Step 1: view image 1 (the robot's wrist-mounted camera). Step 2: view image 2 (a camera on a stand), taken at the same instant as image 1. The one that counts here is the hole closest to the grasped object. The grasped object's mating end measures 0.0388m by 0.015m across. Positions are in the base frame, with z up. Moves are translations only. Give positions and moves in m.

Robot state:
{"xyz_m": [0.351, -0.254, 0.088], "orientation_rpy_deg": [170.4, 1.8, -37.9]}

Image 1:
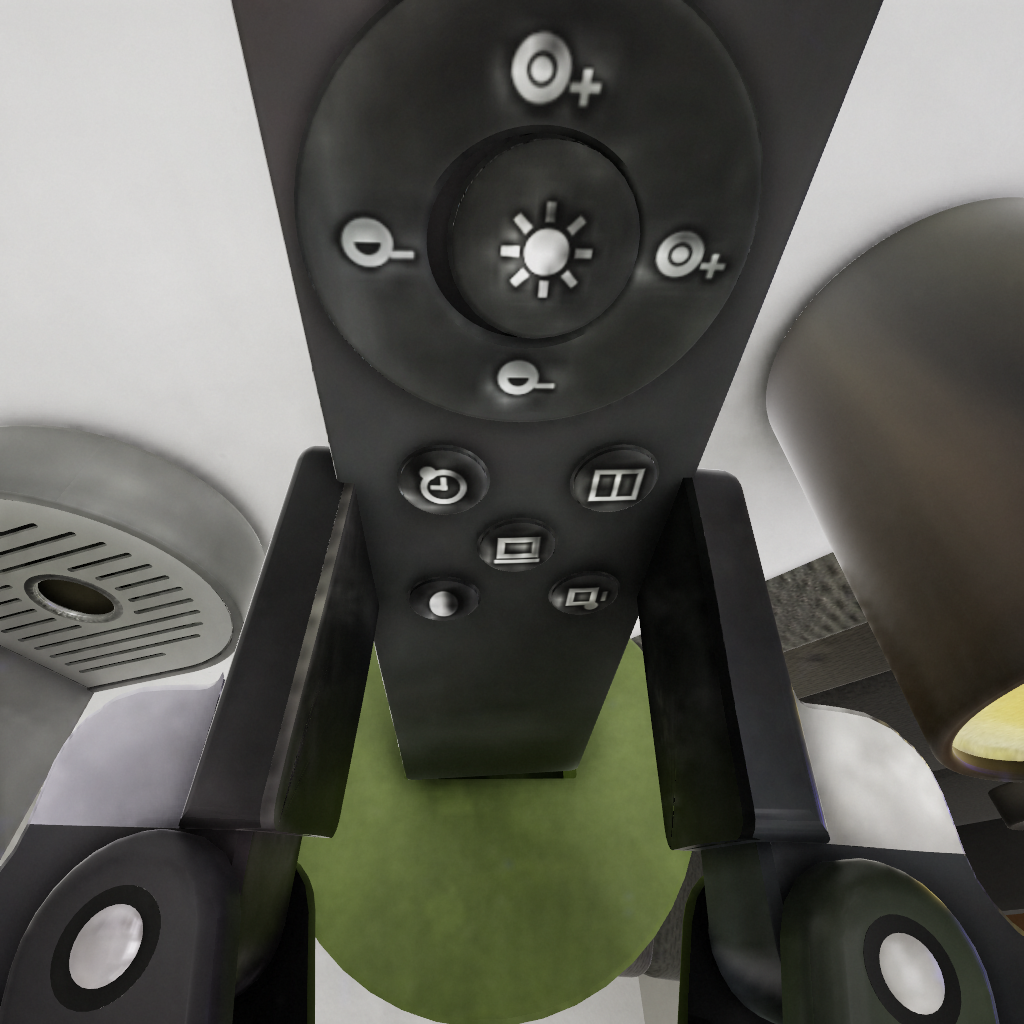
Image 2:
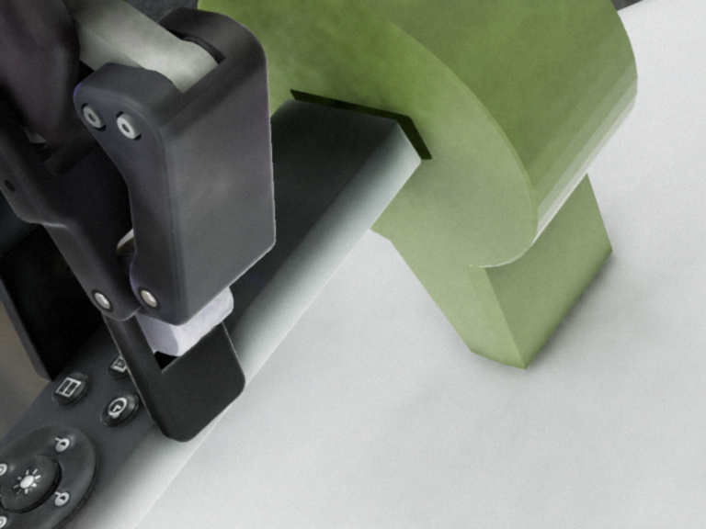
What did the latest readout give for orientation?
[170.4, 1.8, -37.9]

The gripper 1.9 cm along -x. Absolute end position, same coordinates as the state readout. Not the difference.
[0.332, -0.254, 0.088]
